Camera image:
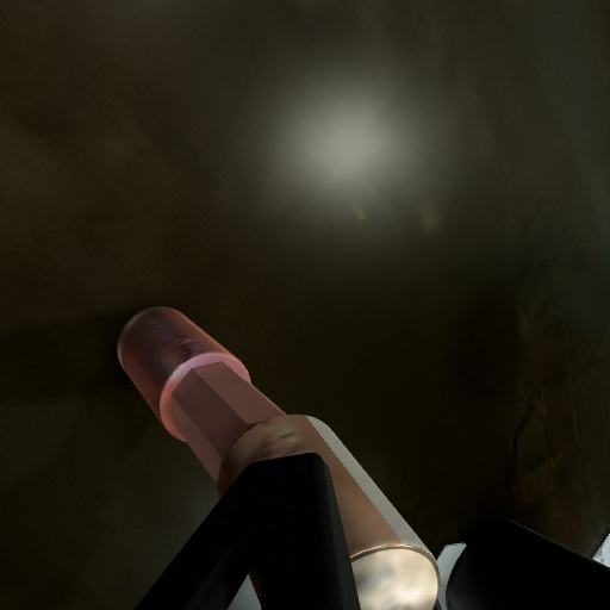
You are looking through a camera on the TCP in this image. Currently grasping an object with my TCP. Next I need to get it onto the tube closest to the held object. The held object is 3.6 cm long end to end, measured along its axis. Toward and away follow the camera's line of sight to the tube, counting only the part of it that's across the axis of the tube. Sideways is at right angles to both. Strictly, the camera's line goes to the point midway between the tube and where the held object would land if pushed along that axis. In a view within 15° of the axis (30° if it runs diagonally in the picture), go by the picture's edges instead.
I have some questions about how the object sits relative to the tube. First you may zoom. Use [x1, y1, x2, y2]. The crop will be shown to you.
[160, 330, 390, 560]
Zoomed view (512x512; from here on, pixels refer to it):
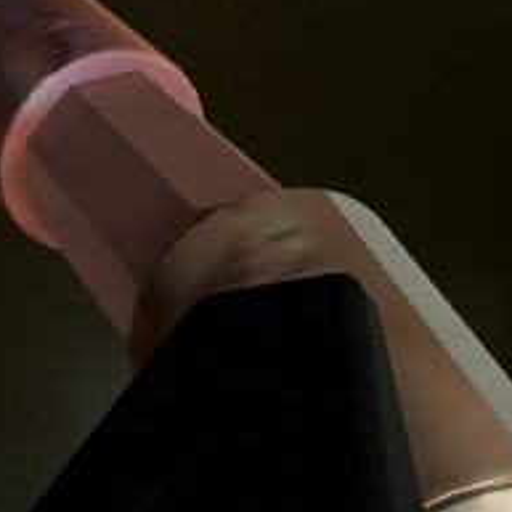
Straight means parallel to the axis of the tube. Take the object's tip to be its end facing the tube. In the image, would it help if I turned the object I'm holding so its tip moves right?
No
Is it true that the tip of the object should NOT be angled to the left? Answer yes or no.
no
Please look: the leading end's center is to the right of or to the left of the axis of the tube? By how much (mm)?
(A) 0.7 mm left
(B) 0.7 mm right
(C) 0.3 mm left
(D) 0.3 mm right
B
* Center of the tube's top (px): [239, 293]
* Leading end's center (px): [267, 311]
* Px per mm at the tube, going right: 11.2
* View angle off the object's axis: 42 deg
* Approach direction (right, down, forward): [-0.52, -0.26, 0.82]
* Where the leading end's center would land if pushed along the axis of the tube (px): [245, 288]
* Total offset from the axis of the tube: 0.7 mm
